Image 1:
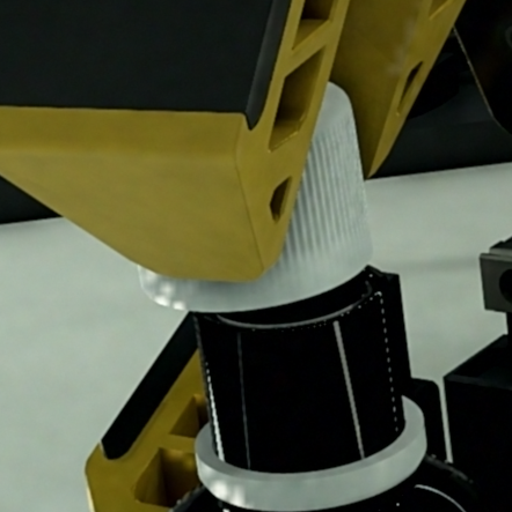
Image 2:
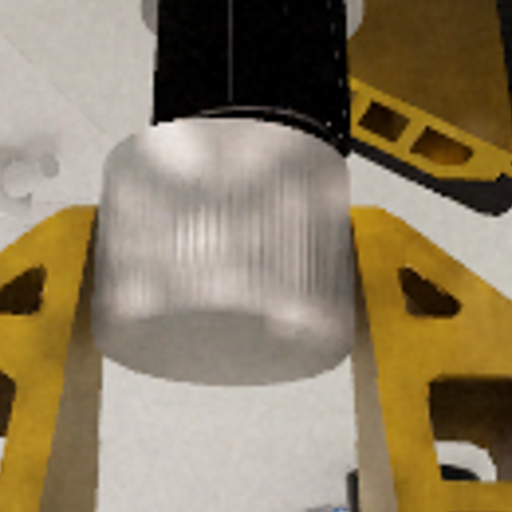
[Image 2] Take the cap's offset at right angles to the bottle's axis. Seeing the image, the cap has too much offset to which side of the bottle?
The left
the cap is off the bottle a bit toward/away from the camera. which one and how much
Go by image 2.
toward, 2.4 mm
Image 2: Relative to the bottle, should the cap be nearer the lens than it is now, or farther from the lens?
Farther
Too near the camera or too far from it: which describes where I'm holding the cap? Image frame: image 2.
Too near the camera.
